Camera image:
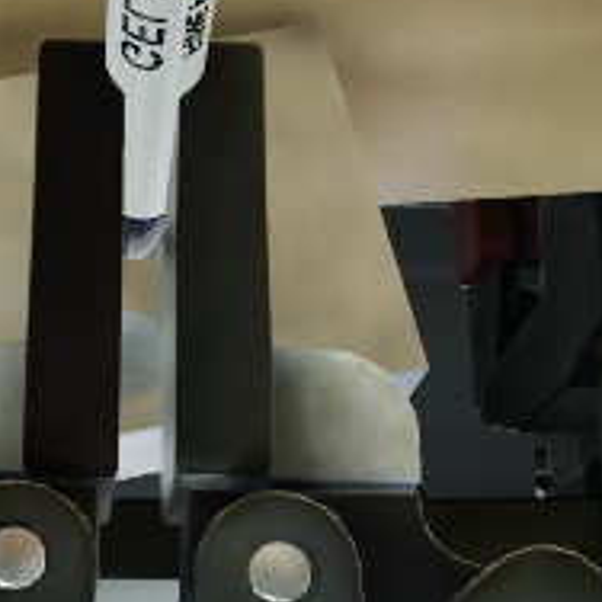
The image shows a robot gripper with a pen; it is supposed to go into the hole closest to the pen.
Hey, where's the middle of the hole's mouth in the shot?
(125, 353)
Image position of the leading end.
(135, 239)
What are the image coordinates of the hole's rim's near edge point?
(121, 396)
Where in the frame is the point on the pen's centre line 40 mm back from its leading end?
(158, 50)
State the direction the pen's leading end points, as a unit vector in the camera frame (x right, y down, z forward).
[-0.07, 0.42, 0.91]
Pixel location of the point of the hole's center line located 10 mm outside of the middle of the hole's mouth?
(127, 325)
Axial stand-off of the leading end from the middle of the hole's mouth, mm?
23.6 mm
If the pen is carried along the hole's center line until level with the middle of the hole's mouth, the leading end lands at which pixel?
(129, 314)
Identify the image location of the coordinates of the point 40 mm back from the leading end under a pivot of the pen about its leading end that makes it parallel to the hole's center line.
(152, 51)
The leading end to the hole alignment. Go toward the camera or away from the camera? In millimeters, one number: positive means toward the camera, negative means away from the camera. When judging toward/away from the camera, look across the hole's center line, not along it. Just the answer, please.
4.9
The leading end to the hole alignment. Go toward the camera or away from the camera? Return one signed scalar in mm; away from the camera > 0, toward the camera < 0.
-4.9
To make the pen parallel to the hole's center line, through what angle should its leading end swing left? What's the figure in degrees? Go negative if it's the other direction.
-1
